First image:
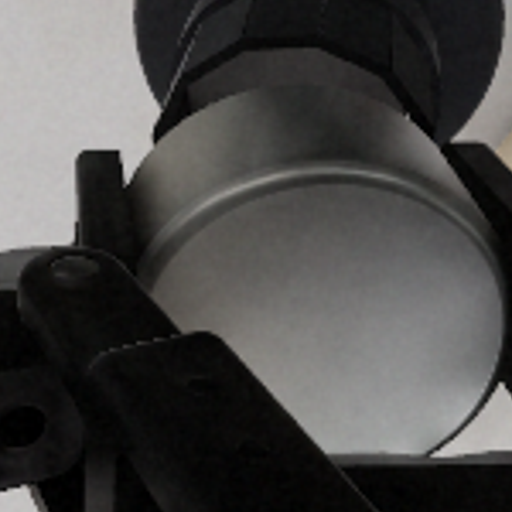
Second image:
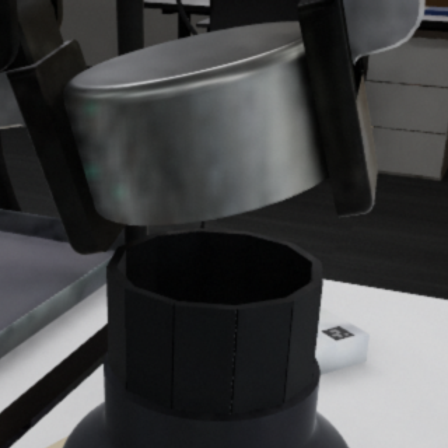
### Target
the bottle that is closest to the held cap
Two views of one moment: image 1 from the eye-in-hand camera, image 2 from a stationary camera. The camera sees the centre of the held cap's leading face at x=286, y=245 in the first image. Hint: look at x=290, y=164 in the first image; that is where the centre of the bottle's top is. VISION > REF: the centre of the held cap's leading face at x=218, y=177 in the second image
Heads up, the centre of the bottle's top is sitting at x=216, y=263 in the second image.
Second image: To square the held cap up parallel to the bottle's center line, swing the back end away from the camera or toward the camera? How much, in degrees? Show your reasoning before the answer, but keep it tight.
If it were straight, the held cap would be seen about 75° from end-on
It's seen about 74° from end-on
Its back end leans 75 - 74 = 1° toward the camera, so its leading end points away from the camera
=> Away, 1°

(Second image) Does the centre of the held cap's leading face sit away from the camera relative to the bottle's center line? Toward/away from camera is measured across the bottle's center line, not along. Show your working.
The second image: leading end at x=218, y=177, bottle at x=216, y=263
The first image: leading end at x=286, y=245, bottle at x=290, y=164
Let g be the gap along the axis, d the offset away from the second image's camera, and s the offset to the right in the second image
s ≈ -0.1 mm
In the second image it looks 17.0 mm out along the axis: 0.93 g + 0.36 d = 17.0
In the first image it looks 11.5 mm out along the axis: 0.5 g + 0.84 d + 0.24 s = 11.5
Solving: g = 16.9 mm, d = 3.7 mm
=> Yes

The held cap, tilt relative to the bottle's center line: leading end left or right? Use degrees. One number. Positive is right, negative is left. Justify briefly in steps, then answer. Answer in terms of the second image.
Leading end at x=218, y=177
20 mm back along its center line: x=196, y=74
If it were straight, that would be at x=222, y=71
The difference has a component of 25.3 px left
At about 5.36 px/mm, that's 25.3 / 5.36 = 4.7 mm
Its back end leans asin(4.7 / 20) = 14° that way, so its leading end points right
=> 14
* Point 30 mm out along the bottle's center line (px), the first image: x=274, y=276
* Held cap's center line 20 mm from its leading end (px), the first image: x=312, y=325
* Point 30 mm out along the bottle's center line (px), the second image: x=221, y=112
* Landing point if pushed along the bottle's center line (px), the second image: x=215, y=256
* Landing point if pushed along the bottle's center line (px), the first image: x=295, y=185

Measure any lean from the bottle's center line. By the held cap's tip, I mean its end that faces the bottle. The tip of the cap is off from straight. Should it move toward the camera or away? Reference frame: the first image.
toward

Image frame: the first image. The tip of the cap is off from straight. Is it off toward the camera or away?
away
